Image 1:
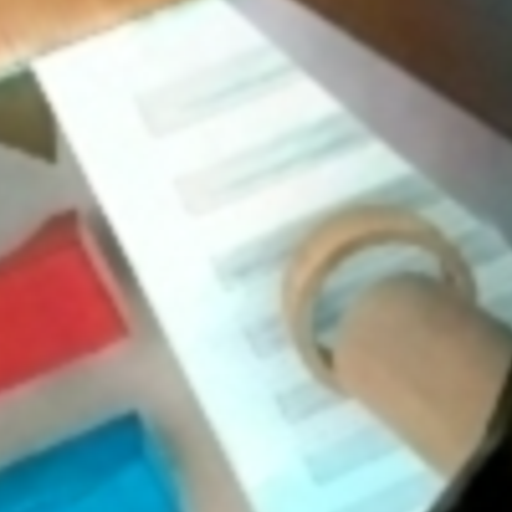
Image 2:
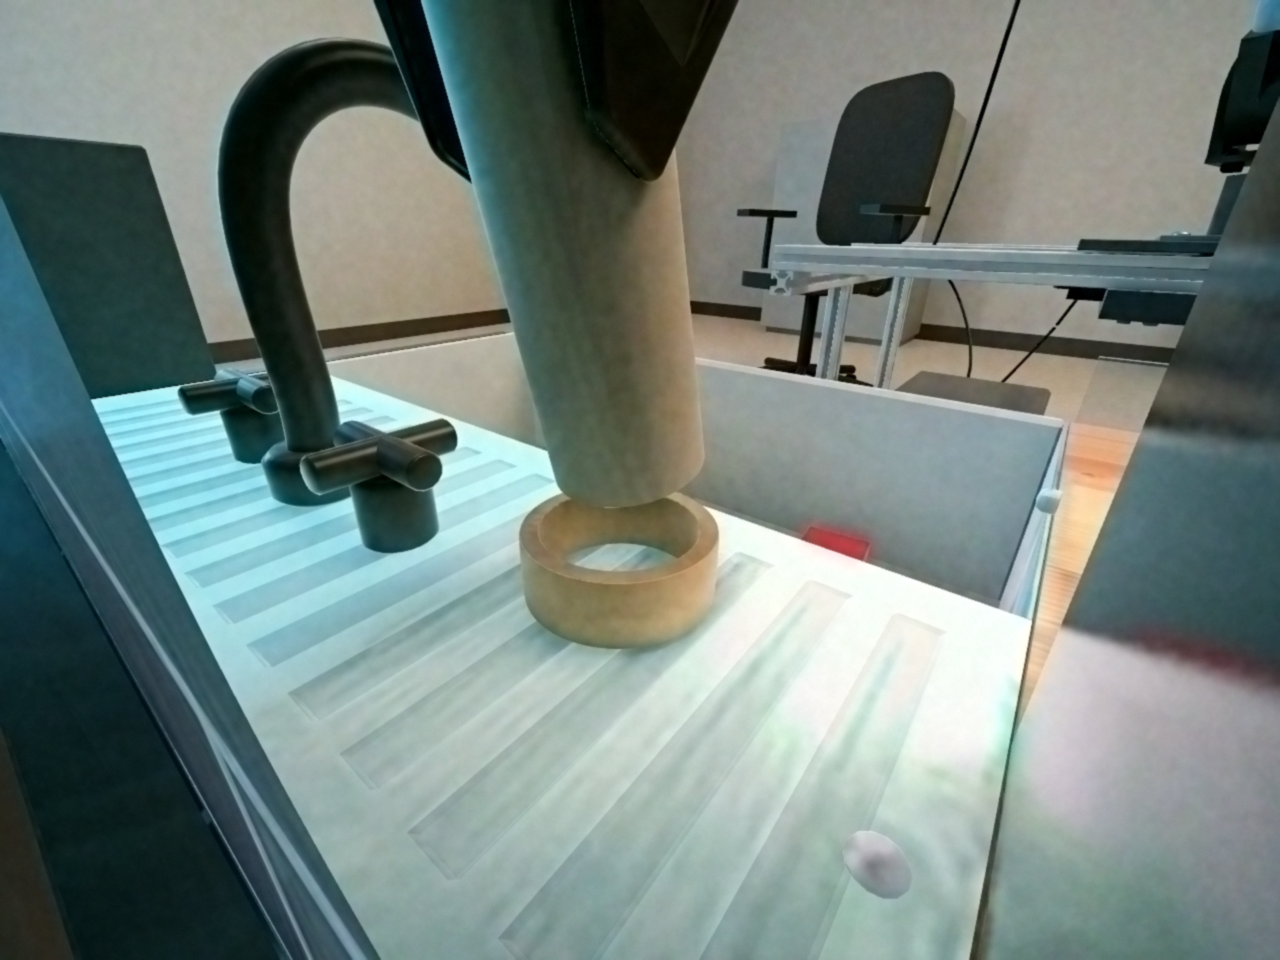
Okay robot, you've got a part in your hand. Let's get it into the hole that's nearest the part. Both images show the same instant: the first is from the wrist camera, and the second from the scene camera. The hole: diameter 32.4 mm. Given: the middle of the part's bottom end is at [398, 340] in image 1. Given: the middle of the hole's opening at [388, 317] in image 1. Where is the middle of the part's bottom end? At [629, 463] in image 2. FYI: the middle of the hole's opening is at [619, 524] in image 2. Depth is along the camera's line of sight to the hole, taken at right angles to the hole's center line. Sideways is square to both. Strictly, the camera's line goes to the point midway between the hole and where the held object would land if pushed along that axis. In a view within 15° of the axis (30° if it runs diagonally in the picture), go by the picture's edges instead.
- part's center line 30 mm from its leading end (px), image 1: [474, 399]
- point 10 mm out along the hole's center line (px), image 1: [400, 337]
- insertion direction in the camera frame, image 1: [-0.32, -0.41, 0.85]
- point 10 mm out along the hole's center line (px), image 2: [619, 480]
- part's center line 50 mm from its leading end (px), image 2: [574, 169]
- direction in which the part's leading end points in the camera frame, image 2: [0.15, 0.83, 0.54]
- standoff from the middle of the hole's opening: 13.8 mm
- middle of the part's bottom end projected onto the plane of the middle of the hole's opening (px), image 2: [629, 525]
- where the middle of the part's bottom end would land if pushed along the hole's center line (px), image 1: [381, 313]
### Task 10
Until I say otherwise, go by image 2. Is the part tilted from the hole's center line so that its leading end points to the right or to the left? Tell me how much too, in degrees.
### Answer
right, 9°
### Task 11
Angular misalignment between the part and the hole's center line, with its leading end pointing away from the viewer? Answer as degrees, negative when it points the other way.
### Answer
8
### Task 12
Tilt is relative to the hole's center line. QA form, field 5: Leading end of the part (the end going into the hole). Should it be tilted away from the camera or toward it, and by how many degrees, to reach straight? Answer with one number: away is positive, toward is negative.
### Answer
-8°
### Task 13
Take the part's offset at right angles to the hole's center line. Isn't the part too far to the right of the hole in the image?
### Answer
Yes
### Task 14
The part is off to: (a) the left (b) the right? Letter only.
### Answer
b
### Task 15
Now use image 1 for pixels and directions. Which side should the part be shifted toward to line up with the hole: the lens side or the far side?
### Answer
the far side
